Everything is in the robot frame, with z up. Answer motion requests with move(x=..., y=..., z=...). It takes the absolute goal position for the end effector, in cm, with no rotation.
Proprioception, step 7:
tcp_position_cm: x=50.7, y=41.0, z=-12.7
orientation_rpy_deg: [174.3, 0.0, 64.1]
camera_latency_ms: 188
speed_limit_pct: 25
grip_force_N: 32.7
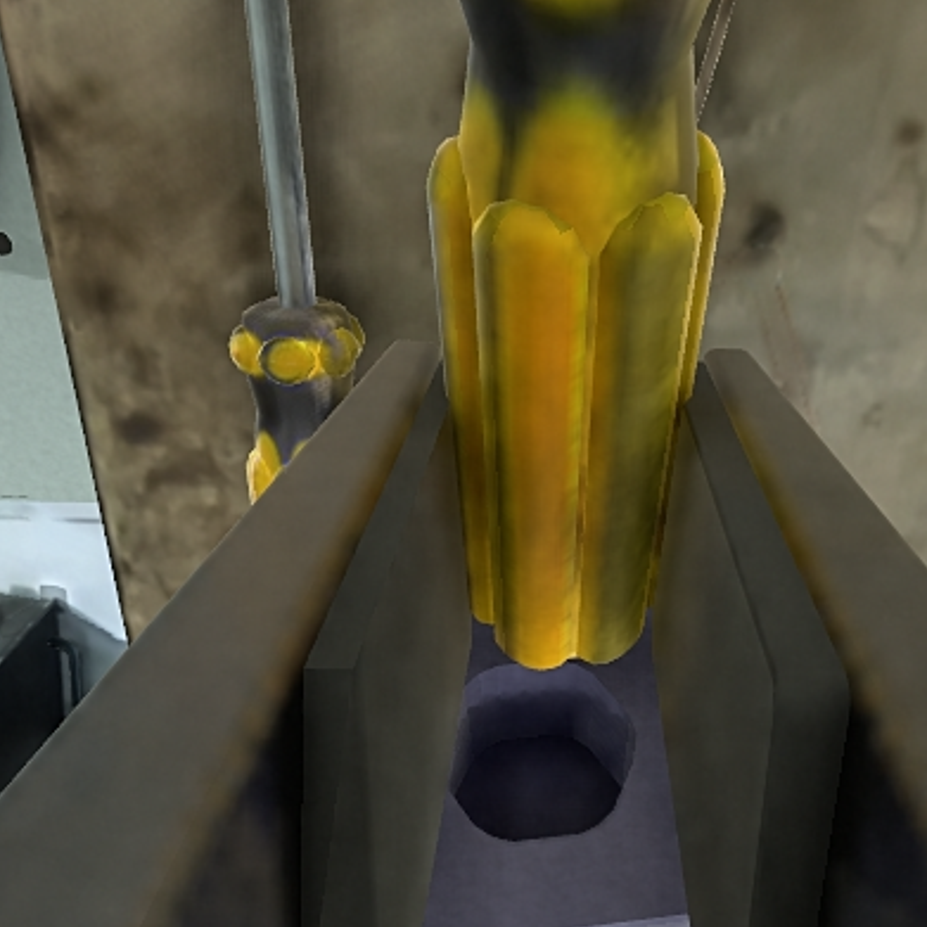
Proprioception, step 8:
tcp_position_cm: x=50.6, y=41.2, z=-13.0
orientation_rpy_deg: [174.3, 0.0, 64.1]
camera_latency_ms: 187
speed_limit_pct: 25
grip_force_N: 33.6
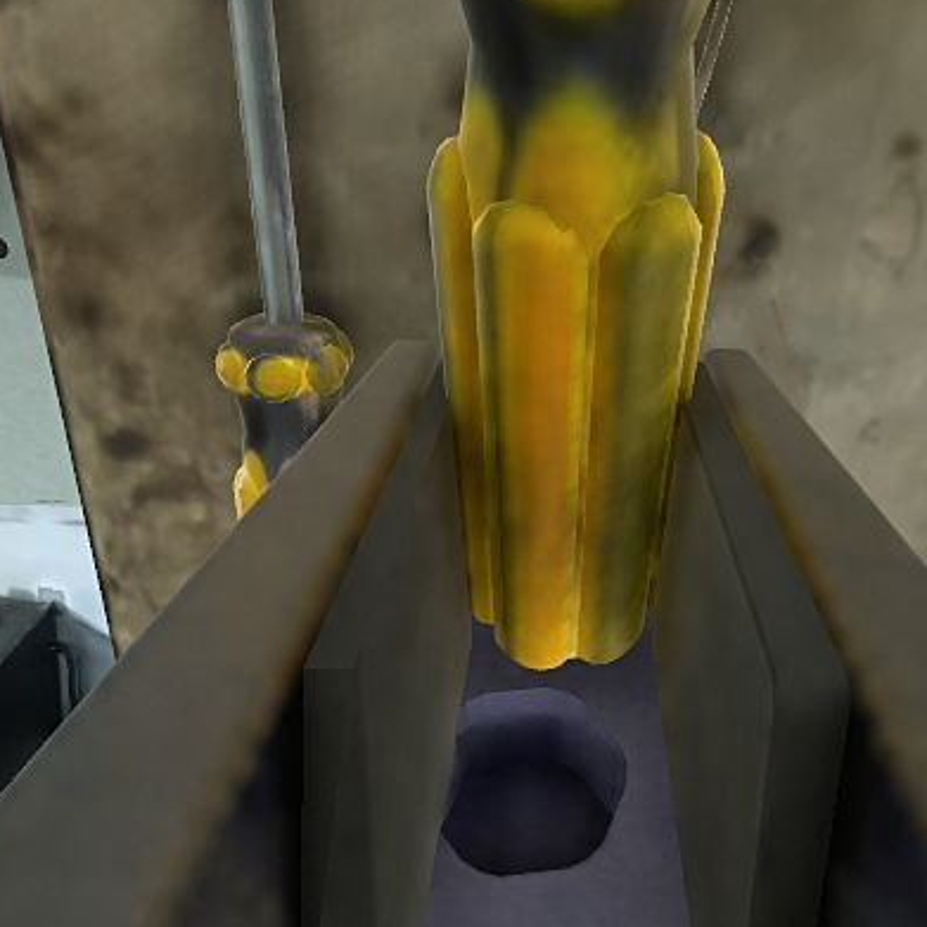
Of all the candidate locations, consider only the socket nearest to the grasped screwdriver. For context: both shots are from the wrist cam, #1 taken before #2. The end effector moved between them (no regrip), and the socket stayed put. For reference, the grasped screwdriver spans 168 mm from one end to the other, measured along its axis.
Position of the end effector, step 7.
x=50.7, y=41.0, z=-12.7

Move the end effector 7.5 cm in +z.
move(x=50.6, y=41.2, z=-5.5)
